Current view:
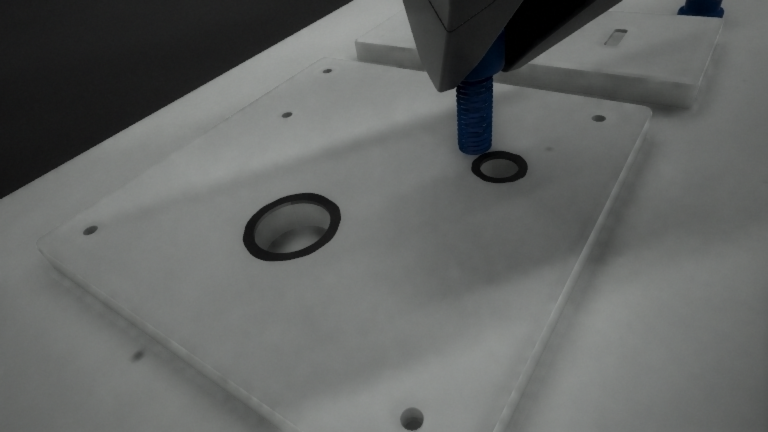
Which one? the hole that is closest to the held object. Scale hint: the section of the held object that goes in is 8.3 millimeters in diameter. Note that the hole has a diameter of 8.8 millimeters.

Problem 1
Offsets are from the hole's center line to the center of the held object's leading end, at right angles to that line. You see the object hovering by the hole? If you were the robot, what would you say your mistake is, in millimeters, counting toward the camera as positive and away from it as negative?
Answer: -8.3 mm
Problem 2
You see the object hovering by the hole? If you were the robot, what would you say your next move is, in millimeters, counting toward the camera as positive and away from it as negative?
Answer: +8.3 mm
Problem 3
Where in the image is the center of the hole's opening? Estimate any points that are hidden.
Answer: [499, 166]
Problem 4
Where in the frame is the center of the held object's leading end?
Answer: [474, 145]
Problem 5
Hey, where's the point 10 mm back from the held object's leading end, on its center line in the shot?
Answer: [474, 109]
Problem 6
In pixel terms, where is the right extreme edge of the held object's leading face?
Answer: [492, 145]
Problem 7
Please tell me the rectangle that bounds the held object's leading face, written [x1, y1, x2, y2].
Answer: [457, 136, 491, 155]
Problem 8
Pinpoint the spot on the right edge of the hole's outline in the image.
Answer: [519, 166]
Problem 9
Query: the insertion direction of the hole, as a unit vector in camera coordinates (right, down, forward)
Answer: [0.14, 0.75, 0.65]
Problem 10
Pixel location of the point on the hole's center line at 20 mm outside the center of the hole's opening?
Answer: [501, 86]
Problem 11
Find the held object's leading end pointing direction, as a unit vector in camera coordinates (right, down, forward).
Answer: [0.13, 0.75, 0.64]
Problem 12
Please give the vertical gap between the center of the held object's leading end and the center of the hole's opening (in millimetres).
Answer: 0.5
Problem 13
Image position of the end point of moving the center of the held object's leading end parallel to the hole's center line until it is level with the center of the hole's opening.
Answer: [474, 147]
